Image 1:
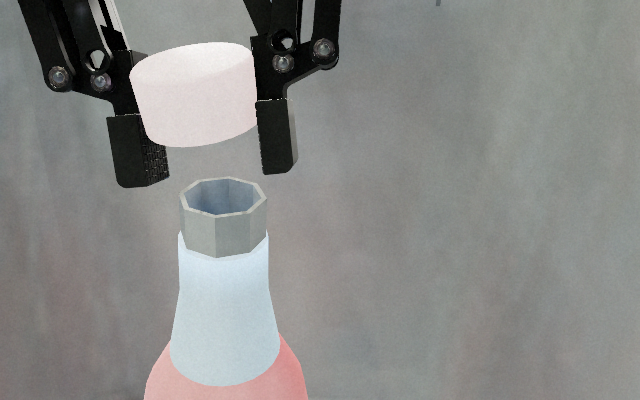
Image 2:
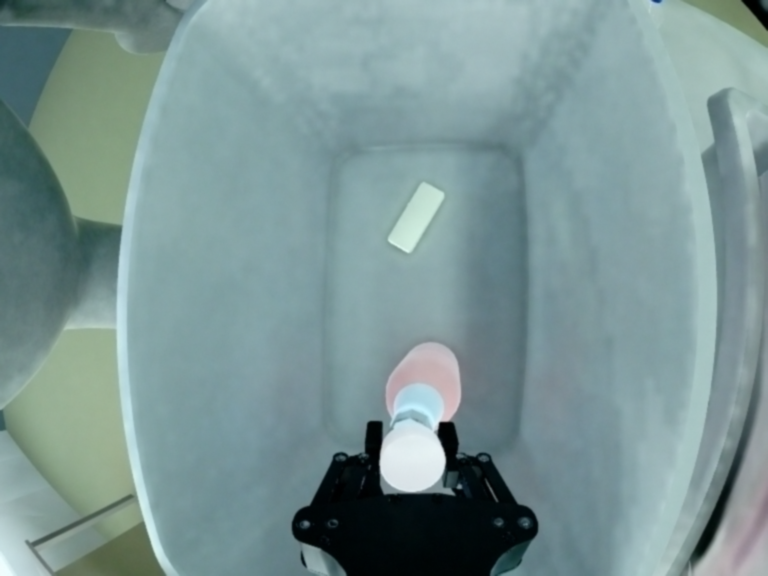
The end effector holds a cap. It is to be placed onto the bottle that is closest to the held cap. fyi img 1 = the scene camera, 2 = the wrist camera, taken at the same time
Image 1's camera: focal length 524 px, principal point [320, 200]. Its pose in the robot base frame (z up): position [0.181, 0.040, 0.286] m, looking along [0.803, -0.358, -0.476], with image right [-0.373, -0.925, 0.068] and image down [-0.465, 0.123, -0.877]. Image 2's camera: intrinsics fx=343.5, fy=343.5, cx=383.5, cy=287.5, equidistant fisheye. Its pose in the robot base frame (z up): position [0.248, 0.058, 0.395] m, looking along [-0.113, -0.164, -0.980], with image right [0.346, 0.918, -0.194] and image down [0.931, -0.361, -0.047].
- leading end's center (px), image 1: [205, 120]
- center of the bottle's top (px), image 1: [222, 195]
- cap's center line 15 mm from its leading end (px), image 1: [191, 63]
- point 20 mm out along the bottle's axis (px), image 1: [221, 128]
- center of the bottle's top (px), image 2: [408, 436]
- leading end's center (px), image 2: [411, 451]
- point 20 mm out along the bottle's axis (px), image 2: [403, 450]
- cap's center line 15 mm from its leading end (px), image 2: [412, 463]
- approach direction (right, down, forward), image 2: [0.19, 0.05, 0.98]
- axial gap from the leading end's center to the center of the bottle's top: 2.22 cm
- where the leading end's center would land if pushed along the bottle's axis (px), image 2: [415, 435]
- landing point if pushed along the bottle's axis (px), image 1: [208, 196]
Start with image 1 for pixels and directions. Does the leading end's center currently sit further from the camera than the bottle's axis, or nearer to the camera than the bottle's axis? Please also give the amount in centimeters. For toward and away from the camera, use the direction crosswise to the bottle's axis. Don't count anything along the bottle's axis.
nearer, 0.01 cm
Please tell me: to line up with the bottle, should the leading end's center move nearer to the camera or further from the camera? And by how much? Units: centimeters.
further, 0.01 cm
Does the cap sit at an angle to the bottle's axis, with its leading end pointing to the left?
no
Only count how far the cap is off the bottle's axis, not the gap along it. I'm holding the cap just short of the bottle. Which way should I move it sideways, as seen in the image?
Right.
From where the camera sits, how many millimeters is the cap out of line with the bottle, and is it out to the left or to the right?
4.0 mm, to the left
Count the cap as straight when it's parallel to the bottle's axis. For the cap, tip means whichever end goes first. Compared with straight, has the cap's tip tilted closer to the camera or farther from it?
Farther from the camera.
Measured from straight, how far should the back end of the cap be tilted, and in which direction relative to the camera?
2°, away from the camera
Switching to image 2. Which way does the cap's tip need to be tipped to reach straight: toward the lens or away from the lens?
Toward the lens, by 6°.
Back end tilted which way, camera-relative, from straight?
Toward the camera.
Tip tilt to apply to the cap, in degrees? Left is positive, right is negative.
-8°
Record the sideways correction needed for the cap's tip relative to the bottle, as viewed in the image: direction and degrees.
Right, 8°
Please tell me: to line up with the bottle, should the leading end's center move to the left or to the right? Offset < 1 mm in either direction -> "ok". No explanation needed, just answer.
left
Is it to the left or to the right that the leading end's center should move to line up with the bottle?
left
